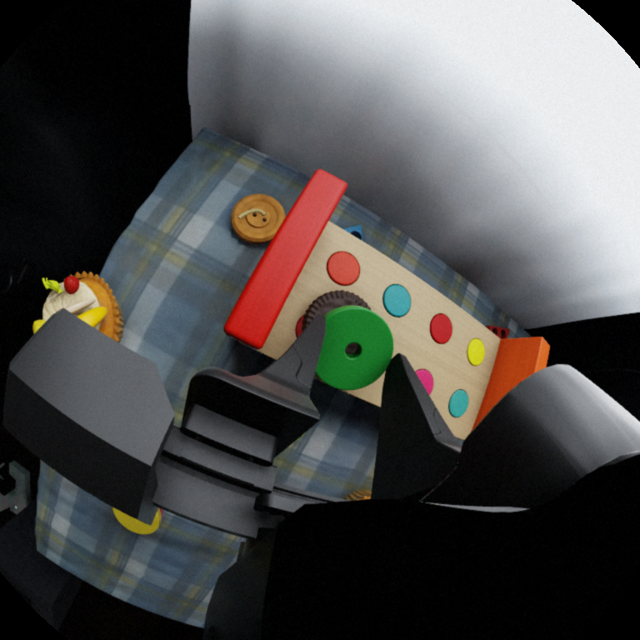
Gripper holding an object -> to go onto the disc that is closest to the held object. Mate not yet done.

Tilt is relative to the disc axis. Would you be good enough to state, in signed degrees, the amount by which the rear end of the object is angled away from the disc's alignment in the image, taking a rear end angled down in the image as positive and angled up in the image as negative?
+16°
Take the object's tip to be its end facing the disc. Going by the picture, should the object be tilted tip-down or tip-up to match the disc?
tip-down
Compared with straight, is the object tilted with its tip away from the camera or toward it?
It's tilted with its tip away from the camera.
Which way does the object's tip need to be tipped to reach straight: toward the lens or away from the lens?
Toward the lens, by 9°.
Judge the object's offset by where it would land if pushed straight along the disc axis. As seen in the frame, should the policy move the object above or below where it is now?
Above
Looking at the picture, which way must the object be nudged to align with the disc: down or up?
Up
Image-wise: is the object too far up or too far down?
Too far down
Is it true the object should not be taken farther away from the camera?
No
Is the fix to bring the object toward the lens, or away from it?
Away from the lens, 3.2 mm.
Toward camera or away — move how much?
3.2 mm away from the camera.
